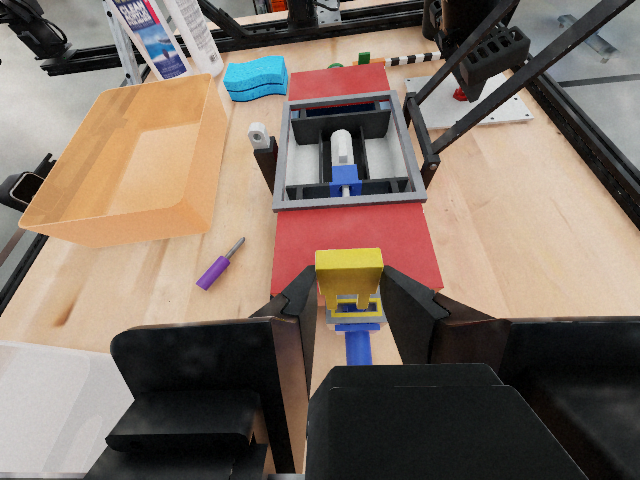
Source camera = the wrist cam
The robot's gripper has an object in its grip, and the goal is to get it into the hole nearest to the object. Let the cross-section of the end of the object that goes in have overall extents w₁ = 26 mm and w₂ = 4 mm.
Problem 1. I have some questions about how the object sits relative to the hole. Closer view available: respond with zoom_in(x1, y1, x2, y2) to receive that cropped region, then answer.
zoom_in(290, 230, 400, 340)
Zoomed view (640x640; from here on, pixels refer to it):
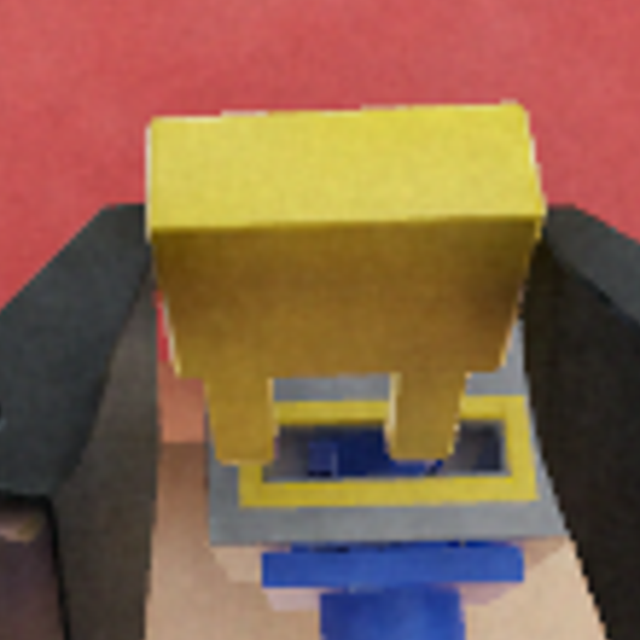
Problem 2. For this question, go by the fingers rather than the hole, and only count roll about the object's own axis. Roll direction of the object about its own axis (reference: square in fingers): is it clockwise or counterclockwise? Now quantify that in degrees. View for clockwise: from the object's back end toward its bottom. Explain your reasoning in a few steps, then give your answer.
Across its bottom, its midline runs from x=224, y=458 to x=440, y=453
Square in the fingers, that would run from x=224, y=459 to x=439, y=452
So it's rolled about 1° clockwise
Final answer: 1° clockwise
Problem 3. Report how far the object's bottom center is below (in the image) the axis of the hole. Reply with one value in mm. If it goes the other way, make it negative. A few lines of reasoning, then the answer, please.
Bottom at x=331, y=456, hole at x=383, y=451
Gap along the axis ≈ 4.7 mm
Pushed straight in, it lands at x=331, y=463
Its miss has a component of 11.3 px toward the bottom of the picture
Scale that way ≈ 8.79 px/mm
Offset = 11.3 / 8.79 = 1.3 mm
Final answer: +1.3
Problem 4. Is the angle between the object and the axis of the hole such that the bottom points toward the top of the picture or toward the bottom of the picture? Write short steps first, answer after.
Bottom at x=331, y=456
50 mm back along its center line: x=337, y=233
If it were straight, that would be at x=337, y=342
The difference has a component of 111.3 px toward the top of the picture
At about 11.89 px/mm, that's 111.3 / 11.89 = 9.4 mm
Its back end leans asin(9.4 / 50) = 11° that way, so its bottom points toward the bottom of the picture
Final answer: Down
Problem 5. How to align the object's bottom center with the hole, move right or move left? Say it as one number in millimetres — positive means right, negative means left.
+6.2
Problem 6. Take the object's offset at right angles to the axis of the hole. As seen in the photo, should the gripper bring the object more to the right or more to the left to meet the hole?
It should bring it more to the right.
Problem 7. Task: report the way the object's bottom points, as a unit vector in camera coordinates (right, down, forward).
[0.09, 0.61, 0.78]
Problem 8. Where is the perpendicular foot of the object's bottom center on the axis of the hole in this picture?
x=385, y=443
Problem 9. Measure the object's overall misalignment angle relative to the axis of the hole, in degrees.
11
